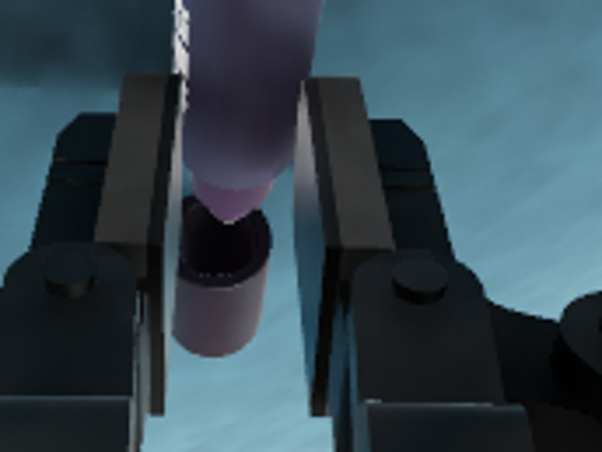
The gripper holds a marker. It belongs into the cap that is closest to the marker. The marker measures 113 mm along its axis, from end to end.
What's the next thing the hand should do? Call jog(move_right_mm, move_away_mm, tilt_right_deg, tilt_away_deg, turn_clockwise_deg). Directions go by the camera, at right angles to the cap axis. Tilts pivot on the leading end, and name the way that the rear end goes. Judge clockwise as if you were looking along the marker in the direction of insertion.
jog(-1.6, 0.4, -1, 1, 0)
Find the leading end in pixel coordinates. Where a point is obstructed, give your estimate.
(227, 219)
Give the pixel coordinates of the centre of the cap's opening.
(216, 237)
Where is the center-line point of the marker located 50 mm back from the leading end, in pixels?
(245, 31)
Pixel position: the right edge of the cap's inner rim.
(256, 240)
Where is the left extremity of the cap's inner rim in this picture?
(175, 235)
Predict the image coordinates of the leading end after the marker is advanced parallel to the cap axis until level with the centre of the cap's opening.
(226, 240)
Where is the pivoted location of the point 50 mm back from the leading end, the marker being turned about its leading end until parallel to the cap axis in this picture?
(239, 27)
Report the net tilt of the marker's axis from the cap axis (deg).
1°
